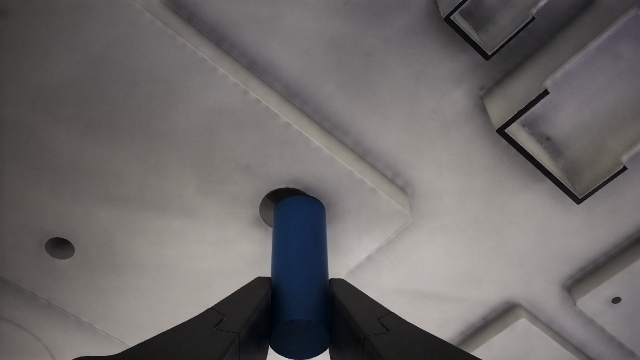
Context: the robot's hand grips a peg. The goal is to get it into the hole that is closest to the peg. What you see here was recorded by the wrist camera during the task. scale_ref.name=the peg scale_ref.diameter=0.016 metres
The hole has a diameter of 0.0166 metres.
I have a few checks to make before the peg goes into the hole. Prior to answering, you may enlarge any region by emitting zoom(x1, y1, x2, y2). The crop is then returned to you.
zoom(120, 100, 380, 360)
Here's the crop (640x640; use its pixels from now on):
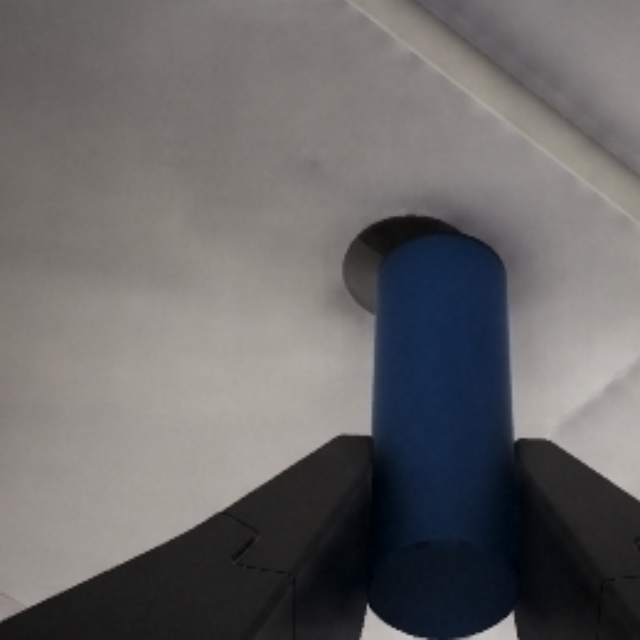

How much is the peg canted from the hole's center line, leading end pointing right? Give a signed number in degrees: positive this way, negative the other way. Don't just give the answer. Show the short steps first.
Leading end at (441, 277)
30 mm back along its center line: (442, 459)
If it were straight, that would be at (442, 444)
The difference has a component of 0.2 px right
At about 9.1 px/mm, that's 0.2 / 9.1 = 0.0 mm
Its back end leans asin(0.0 / 30) = 0° that way
Answer: 0

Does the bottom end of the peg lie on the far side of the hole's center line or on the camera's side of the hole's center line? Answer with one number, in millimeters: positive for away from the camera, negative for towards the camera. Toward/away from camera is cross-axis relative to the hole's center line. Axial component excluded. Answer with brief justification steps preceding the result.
Leading end at (441, 277), hole at (411, 271)
Gap along the axis ≈ 1.6 mm
Pushed straight in, it lands at (441, 269)
Its miss has a component of 2.0 px towards the camera
Scale that way ≈ 6.44 px/mm
Offset = 2.0 / 6.44 = 0.3 mm
Answer: -0.3

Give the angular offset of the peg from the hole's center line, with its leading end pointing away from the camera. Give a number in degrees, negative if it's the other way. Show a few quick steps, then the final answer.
If it were straight, the peg would be seen about 37° from end-on
It's seen about 42° from end-on
Its back end leans 42 - 37 = 5° away from the camera, so its leading end points towards the camera
Answer: -5
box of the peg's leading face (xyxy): [377, 228, 506, 324]
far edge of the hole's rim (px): (411, 325)
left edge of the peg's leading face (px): (376, 277)
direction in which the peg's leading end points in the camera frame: [-0.02, -0.63, 0.77]
